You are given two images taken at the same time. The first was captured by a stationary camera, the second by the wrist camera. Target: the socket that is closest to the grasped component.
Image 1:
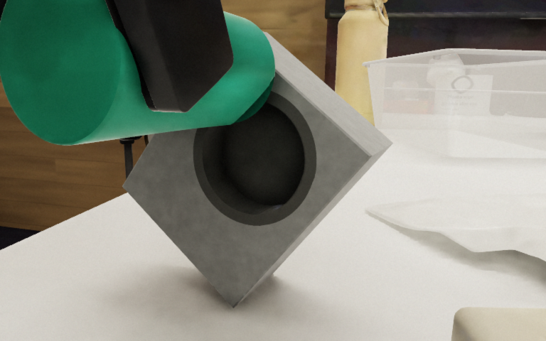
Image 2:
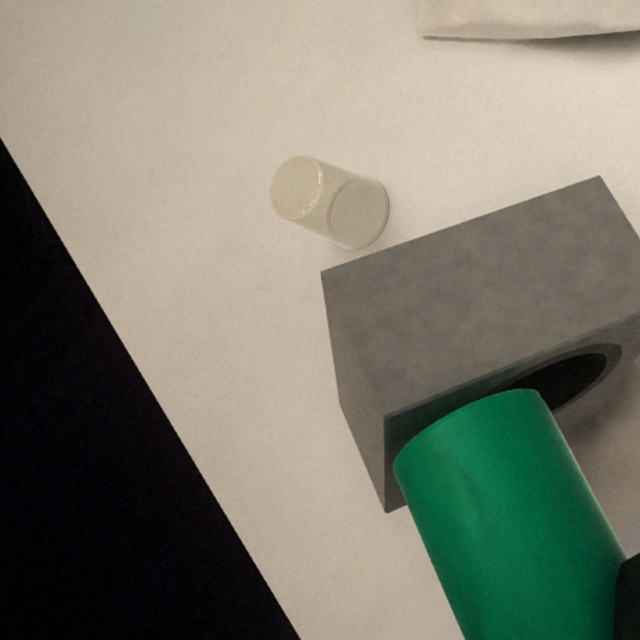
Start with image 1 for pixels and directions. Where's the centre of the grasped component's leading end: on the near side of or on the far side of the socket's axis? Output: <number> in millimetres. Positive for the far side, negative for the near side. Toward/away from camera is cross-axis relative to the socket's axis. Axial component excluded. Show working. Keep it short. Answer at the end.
Image 1: leading end at [228, 71], socket at [250, 158]
Image 2: leading end at [467, 430], socket at [533, 399]
Let g be the gap along the axis, d the offset away from image 1's camera, and s the offset downward in image 1
s ≈ -27.0 mm
In image 1 it looks -1.4 mm out along the axis: 0.5 g + 0.85 d + 0.17 s = -1.4
In image 2 it looks -0.5 mm out along the axis: 0.97 g + 0.12 d + 0.22 s = -0.5
Solving: g = 5.5 mm, d = 0.5 mm
So: 0.5
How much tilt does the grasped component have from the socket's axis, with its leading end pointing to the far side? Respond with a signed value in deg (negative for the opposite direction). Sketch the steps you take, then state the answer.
If it were straight, the grasped component would be seen about 31° from end-on
It's seen about 31° from end-on
Its tail end leans 31 - 31 = 0°
So: 0
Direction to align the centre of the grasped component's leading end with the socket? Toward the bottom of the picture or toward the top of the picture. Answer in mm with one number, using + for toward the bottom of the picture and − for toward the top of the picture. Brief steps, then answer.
Leading end at [228, 71], socket at [250, 158]
Gap along the axis ≈ 5.5 mm
Pushed straight in, it lands at [238, 72]
Its miss has a component of 87.1 px toward the top of the picture
Scale that way ≈ 3.23 px/mm
Offset = 87.1 / 3.23 = 27.0 mm
So: 27.0
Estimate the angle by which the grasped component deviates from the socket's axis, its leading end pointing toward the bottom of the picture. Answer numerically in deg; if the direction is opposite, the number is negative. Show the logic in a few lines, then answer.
Leading end at [228, 71]
50 mm back along its center line: [97, 58]
If it were straight, that would be at [95, 63]
The difference has a component of 4.3 px toward the top of the picture
At about 5.28 px/mm, that's 4.3 / 5.28 = 0.8 mm
Its tail end leans asin(0.8 / 50) = 1° that way, so its leading end points toward the bottom of the picture
So: 1
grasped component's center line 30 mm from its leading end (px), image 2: [540, 583]
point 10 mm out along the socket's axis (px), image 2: [554, 440]
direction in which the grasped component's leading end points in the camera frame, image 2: [-0.44, -0.81, 0.39]
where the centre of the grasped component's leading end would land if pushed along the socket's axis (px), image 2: [455, 404]
